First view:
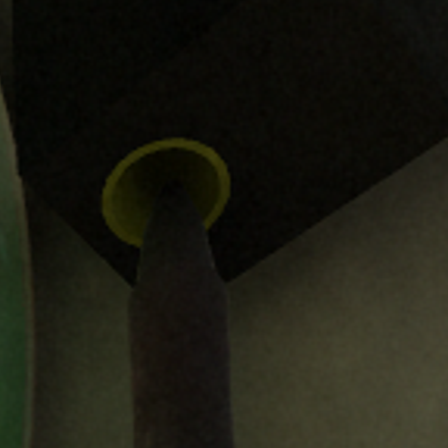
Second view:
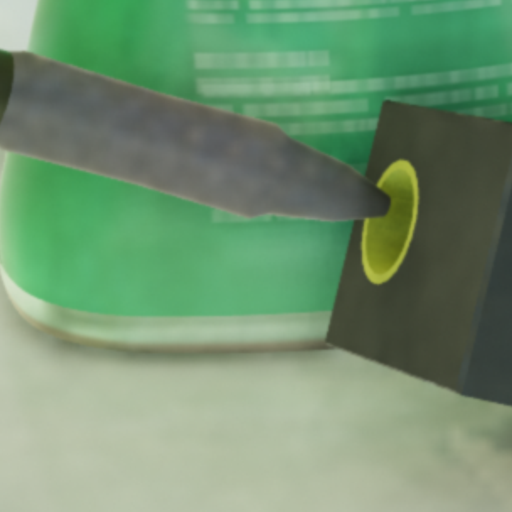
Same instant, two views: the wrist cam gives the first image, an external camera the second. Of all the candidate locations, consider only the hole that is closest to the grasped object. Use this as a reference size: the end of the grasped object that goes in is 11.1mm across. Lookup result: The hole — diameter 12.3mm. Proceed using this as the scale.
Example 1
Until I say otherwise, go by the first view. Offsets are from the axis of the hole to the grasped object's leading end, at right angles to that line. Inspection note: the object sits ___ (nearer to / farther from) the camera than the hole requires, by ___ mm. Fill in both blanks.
Nearer to, 2 mm

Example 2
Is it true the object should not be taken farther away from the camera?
No

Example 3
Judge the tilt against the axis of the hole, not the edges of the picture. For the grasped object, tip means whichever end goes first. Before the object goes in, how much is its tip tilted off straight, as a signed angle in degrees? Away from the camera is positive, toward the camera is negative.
+2°

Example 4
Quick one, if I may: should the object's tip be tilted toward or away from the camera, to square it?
Toward

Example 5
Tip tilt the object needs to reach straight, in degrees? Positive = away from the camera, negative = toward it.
-2°

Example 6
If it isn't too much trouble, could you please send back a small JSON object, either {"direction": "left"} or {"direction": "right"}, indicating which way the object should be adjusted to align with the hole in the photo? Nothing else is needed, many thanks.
{"direction": "left"}

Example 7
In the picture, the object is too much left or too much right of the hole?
Too much right
